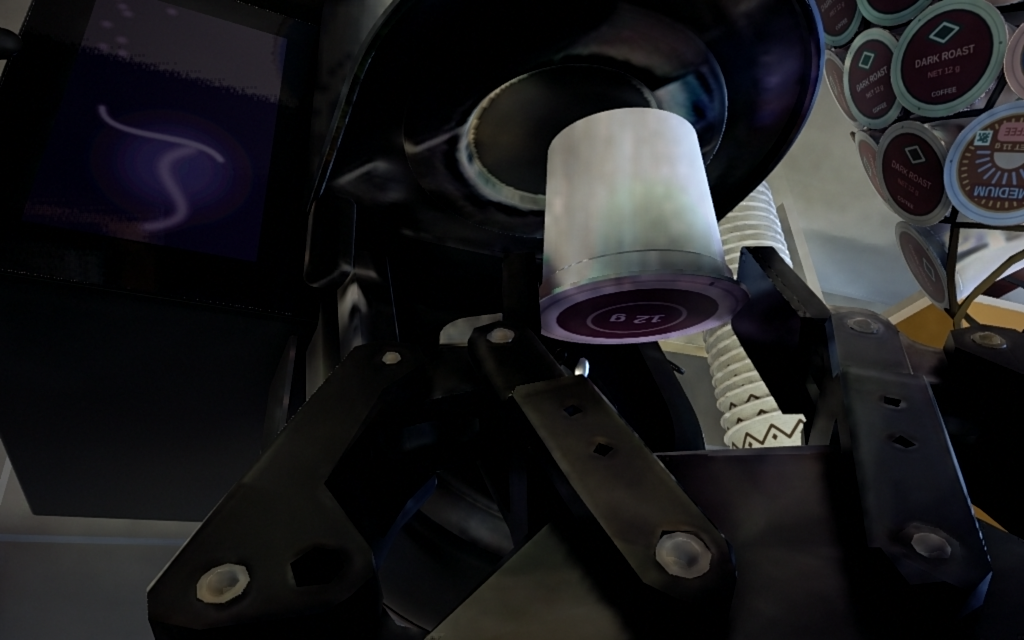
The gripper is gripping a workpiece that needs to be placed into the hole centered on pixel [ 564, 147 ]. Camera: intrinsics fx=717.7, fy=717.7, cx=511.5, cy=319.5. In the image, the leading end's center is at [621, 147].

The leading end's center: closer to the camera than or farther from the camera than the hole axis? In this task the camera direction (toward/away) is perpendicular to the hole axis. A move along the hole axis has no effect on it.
closer
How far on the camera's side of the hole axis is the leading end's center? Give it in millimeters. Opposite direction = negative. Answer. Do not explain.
+5
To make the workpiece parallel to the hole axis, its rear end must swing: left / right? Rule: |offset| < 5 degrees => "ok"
ok
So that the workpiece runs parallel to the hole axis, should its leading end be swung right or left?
left
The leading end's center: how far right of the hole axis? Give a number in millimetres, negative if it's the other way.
+14
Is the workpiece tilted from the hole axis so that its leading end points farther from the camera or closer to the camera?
closer
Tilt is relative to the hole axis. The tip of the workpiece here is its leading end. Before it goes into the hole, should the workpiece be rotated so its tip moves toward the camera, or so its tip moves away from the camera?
It should be rotated so its tip moves away from the camera.
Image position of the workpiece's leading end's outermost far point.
[624, 182]
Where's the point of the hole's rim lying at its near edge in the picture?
[548, 68]
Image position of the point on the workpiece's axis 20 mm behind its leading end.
[627, 220]
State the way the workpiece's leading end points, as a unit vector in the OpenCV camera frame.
[-0.04, -0.95, 0.30]
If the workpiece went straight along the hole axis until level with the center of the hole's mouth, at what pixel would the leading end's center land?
[616, 123]
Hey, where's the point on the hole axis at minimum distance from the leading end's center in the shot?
[567, 171]
